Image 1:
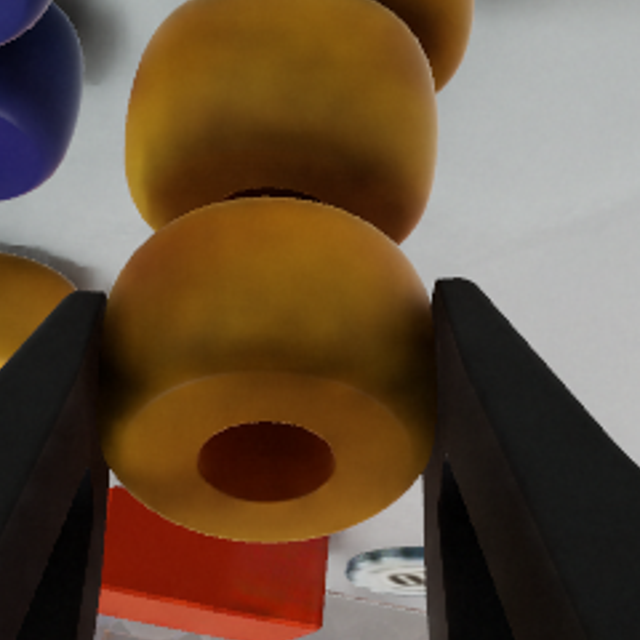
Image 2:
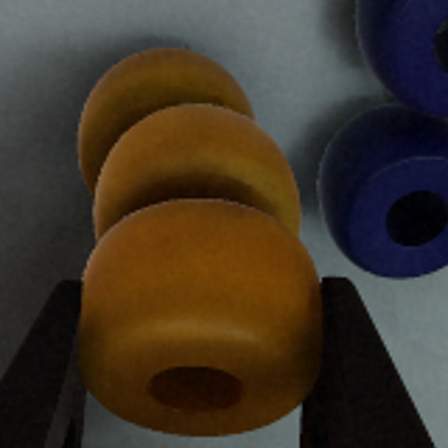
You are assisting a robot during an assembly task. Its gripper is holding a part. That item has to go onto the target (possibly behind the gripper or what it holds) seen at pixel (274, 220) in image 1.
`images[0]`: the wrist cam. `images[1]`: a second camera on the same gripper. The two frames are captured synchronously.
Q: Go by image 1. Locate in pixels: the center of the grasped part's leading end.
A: [269, 294]
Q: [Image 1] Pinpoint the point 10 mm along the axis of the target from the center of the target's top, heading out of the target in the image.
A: [265, 321]
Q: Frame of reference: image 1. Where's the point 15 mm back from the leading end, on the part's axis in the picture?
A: [266, 429]
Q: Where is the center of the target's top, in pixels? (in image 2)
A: [199, 247]
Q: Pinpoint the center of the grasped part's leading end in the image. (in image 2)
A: [202, 261]
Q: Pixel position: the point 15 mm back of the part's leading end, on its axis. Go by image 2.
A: [197, 365]
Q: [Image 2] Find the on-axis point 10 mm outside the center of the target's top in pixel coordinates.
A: [203, 294]
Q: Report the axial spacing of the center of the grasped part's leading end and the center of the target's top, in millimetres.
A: 6.3 mm
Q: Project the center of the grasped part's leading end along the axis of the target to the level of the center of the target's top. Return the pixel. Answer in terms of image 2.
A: [200, 233]
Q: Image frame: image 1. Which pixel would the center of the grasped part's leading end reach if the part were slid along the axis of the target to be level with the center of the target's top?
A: [275, 232]
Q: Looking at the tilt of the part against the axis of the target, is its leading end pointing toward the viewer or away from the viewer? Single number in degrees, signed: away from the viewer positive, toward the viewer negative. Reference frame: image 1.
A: 17
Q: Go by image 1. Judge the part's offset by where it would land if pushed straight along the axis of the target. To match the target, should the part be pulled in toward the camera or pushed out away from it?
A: Pulled in
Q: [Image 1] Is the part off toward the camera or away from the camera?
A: away from the camera
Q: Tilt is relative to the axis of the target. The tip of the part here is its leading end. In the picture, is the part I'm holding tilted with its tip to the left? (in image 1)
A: Yes
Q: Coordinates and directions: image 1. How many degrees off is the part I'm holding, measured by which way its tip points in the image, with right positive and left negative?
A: -3°
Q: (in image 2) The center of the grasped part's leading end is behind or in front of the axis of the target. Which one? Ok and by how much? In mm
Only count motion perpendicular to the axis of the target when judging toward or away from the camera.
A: in front, 2.2 mm
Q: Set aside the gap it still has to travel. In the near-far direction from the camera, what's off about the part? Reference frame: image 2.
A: It's too near the camera.
